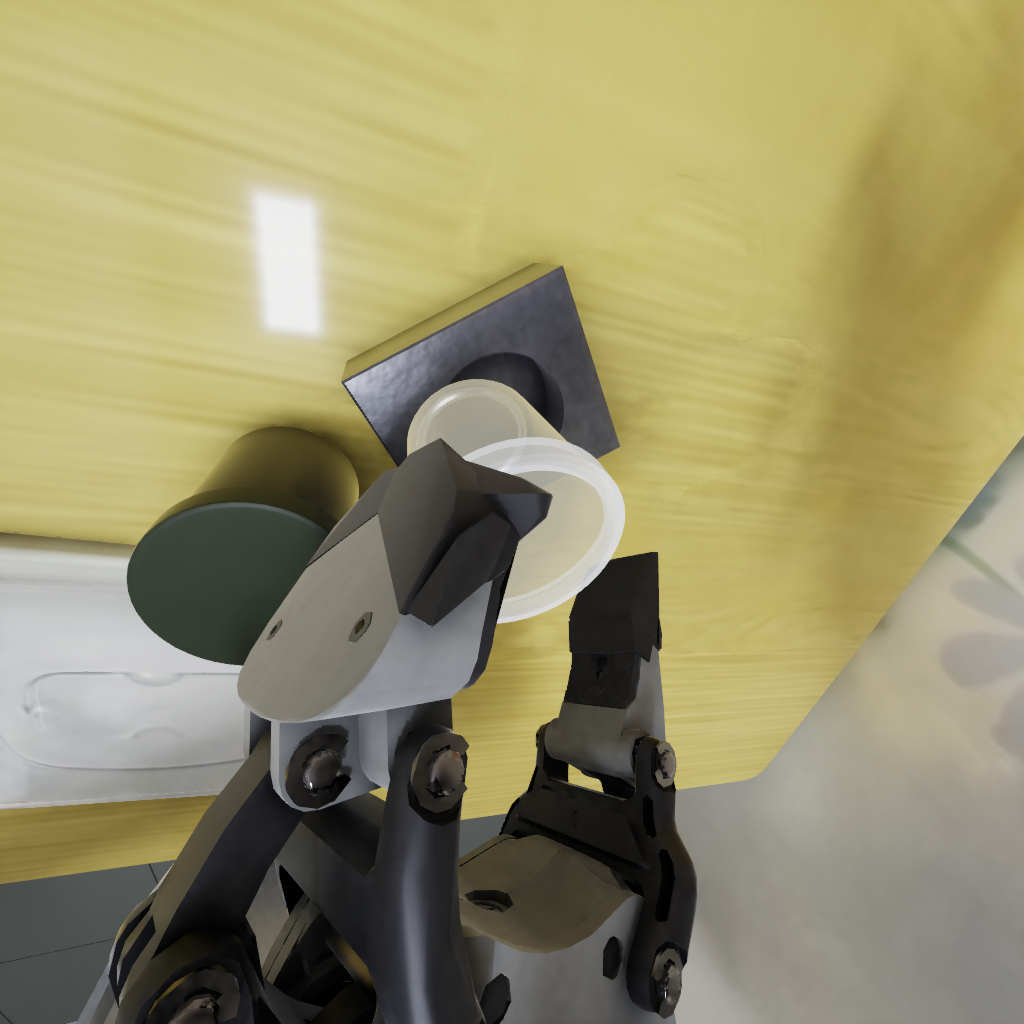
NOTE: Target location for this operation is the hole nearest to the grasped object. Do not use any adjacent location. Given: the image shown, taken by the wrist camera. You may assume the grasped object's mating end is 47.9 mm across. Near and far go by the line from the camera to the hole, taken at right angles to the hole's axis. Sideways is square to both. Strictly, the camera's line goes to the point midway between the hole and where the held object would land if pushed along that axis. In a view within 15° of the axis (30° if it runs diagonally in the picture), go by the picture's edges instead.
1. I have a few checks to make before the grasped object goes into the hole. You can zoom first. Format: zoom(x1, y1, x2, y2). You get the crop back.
zoom(270, 290, 620, 640)
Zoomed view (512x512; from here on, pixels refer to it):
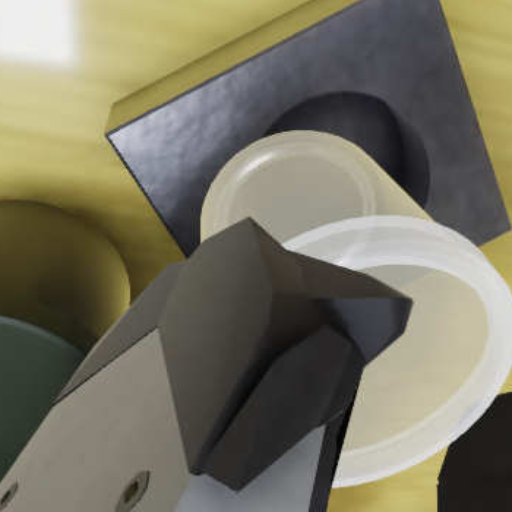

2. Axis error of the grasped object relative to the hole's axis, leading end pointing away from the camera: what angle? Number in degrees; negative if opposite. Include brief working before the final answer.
If it were straight, the grasped object would be seen about 23° from end-on
It's seen about 33° from end-on
Its tail end leans 33 - 23 = 10° further from the camera, so its leading end points nearer to the camera
So: -10
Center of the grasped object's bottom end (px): (295, 216)
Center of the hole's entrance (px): (340, 189)
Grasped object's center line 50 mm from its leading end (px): (356, 355)
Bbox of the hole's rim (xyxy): [246, 91, 430, 274]
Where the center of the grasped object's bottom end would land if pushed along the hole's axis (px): (285, 195)
